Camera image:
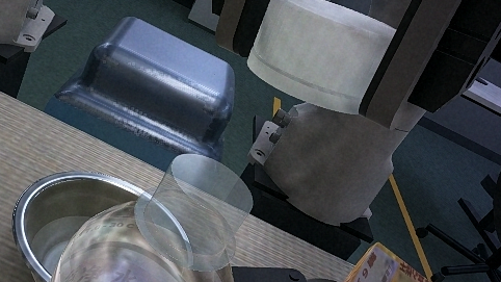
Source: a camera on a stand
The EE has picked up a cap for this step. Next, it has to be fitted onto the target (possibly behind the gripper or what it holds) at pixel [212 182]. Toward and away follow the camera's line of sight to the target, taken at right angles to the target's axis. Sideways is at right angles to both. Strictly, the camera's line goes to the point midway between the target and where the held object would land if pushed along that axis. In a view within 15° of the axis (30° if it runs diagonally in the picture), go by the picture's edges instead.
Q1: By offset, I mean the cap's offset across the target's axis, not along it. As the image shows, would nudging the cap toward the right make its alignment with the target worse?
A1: Yes
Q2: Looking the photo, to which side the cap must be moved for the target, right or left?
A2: Left
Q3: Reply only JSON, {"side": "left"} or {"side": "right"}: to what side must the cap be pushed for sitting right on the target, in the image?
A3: {"side": "left"}
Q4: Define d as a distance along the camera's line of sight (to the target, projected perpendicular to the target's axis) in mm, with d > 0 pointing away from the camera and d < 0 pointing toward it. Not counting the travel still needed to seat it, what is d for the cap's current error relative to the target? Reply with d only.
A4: -3
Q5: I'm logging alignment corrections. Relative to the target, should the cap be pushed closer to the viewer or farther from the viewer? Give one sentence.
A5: It should be pushed farther from the viewer.
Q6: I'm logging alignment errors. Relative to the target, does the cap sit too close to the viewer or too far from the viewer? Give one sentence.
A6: It sits too close to the viewer.
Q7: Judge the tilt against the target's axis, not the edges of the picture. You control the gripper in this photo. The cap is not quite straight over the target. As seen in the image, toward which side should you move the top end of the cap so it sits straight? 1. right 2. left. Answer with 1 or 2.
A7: 1
